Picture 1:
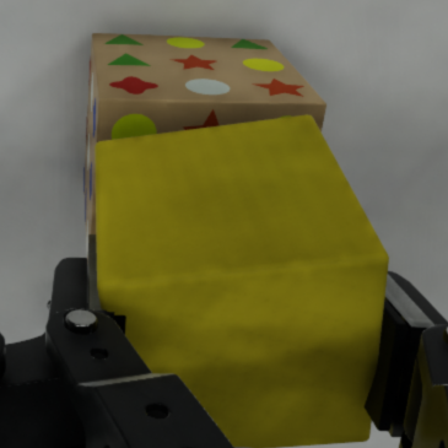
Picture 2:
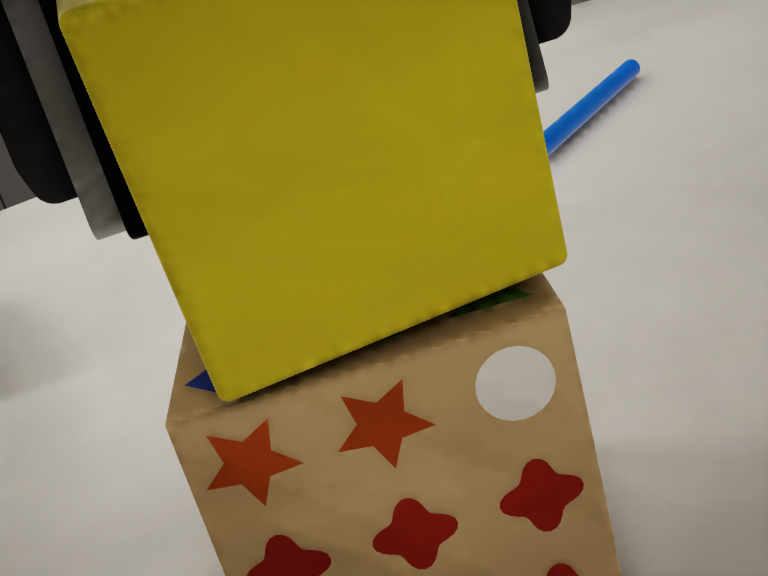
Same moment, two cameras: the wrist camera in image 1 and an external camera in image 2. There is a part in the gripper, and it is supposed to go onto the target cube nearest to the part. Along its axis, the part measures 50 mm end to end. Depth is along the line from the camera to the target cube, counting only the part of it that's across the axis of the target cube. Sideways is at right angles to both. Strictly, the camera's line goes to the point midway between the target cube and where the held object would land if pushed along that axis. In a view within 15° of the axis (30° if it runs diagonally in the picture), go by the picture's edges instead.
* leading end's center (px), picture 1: (206, 212)
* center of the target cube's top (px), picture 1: (201, 202)
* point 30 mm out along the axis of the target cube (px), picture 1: (226, 272)
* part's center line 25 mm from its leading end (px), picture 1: (222, 280)
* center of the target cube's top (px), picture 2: (351, 284)
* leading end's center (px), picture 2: (350, 263)
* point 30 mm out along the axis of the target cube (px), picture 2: (296, 94)
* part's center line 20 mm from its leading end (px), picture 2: (311, 142)
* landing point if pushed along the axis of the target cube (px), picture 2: (356, 285)
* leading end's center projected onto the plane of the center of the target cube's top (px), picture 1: (204, 204)
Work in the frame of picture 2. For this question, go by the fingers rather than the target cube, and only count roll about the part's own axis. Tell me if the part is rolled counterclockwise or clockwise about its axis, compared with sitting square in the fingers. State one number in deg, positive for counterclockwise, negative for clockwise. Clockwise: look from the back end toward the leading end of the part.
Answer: 10
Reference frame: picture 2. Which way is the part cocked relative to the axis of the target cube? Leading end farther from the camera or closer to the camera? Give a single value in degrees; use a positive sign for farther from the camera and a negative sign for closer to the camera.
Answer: 6
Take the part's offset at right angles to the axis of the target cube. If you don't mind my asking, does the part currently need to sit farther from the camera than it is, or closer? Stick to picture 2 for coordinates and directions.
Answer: farther
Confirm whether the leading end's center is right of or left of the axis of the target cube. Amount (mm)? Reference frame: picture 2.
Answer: 0.7 mm right
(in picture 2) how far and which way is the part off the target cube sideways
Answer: 0.7 mm right
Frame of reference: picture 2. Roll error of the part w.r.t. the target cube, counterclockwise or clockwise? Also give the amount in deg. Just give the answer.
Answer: 11 degrees counterclockwise
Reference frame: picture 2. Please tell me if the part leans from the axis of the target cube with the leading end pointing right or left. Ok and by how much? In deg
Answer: 2 degrees right
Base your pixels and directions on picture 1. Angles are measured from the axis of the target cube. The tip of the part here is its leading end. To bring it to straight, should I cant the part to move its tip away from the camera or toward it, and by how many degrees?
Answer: Tip away from the camera, 5°
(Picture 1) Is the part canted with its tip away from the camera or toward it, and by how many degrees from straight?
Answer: Tip toward the camera, 5°
